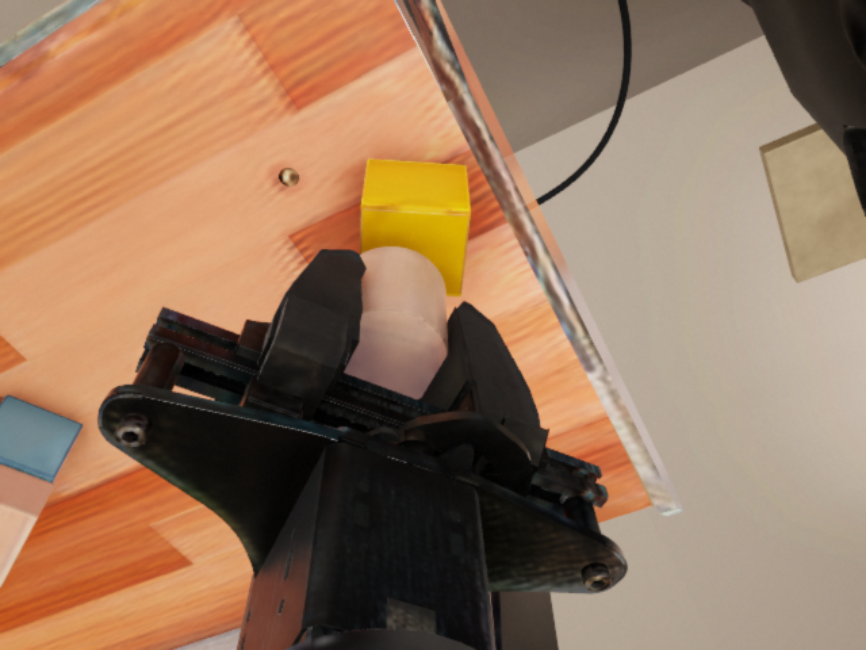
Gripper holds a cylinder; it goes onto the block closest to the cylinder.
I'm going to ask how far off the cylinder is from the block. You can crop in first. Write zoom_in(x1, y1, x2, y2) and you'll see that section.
zoom_in(250, 140, 520, 410)
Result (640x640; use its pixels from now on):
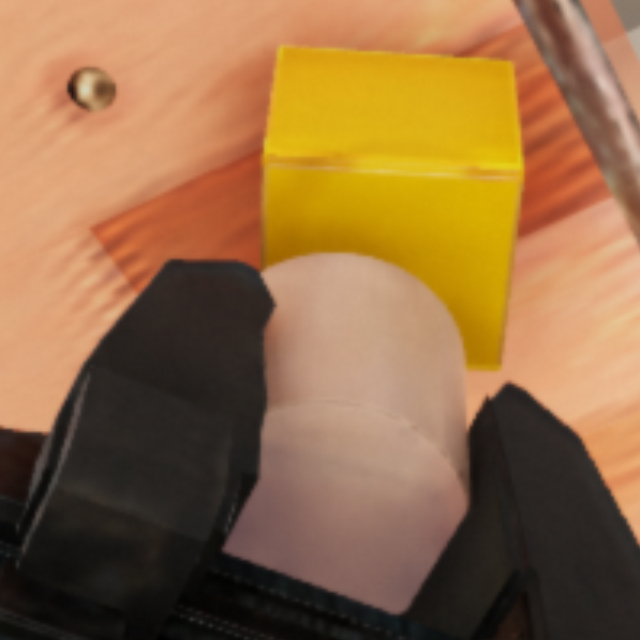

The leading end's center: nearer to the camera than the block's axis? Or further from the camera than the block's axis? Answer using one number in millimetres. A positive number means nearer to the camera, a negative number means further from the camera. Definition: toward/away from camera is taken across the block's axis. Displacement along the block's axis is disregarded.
-8

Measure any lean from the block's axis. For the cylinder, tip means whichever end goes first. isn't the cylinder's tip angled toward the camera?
no

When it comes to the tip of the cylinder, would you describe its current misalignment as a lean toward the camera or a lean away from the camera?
Away

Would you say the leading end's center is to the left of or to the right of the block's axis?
Left

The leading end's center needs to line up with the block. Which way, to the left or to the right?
Right
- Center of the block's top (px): (386, 270)
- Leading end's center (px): (337, 362)
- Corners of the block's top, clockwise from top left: (260, 153), (526, 170), (502, 377), (257, 362)
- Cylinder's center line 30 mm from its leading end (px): (326, 521)
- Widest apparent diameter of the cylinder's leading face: 255 px
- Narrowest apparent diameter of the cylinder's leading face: 214 px
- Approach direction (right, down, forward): [0.00, -0.59, 0.81]
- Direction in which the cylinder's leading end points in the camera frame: [-0.01, -0.57, 0.82]

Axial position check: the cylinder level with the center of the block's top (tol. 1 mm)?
No
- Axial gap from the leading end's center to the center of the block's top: 8 mm
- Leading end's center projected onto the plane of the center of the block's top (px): (339, 325)
